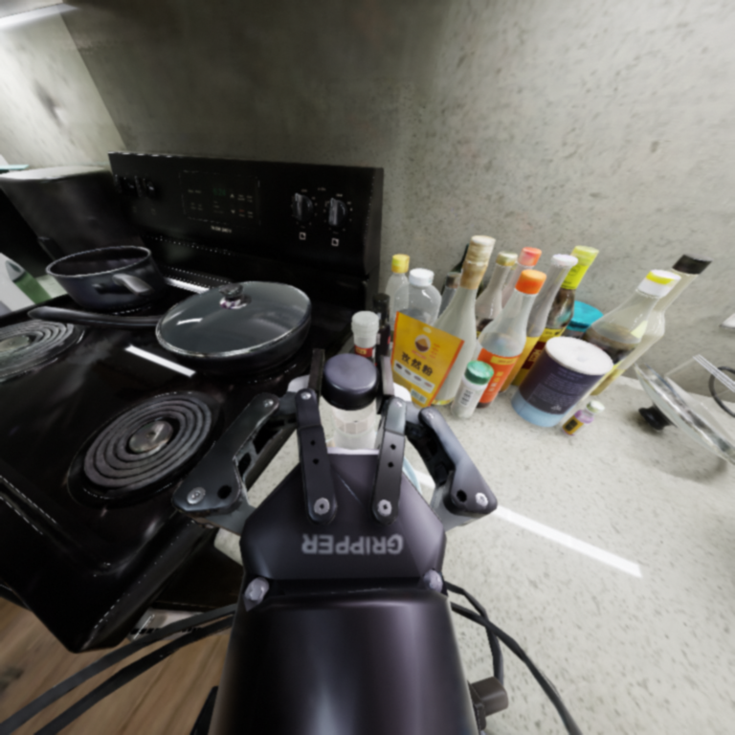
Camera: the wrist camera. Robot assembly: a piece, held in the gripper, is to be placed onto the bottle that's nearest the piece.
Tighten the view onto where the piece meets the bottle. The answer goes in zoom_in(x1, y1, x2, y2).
zoom_in(310, 350, 410, 450)
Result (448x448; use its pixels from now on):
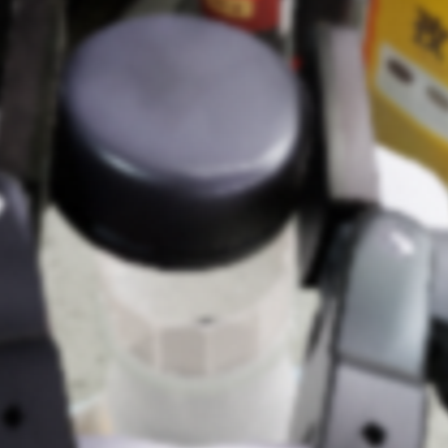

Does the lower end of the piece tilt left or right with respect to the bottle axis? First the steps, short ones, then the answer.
Lower end at (173, 170)
10 mm back along its center line: (181, 127)
If it were straight, that would be at (171, 127)
The difference has a component of 10.4 px right
At about 6.5 px/mm, that's 10.4 / 6.5 = 1.6 mm
Its rear end leans asin(1.6 / 10) = 9° that way, so its lower end points left
Final answer: Left

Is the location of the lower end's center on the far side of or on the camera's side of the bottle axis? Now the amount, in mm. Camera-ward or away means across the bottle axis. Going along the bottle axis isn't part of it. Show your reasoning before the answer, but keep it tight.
Lower end at (173, 170), bottle at (197, 245)
Gap along the axis ≈ 23.9 mm
Pushed straight on, it lands at (177, 262)
Its miss has a component of 15.8 px towards the camera
Scale that way ≈ 4.53 px/mm
Offset = 15.8 / 4.53 = 3.5 mm
Final answer: Camera's side, 3.5 mm
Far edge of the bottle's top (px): (193, 171)
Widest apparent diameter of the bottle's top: 199 px
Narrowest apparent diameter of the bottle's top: 157 px
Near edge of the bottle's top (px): (200, 330)
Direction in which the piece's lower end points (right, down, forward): [-0.18, 0.73, 0.65]
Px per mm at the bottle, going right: 5.6
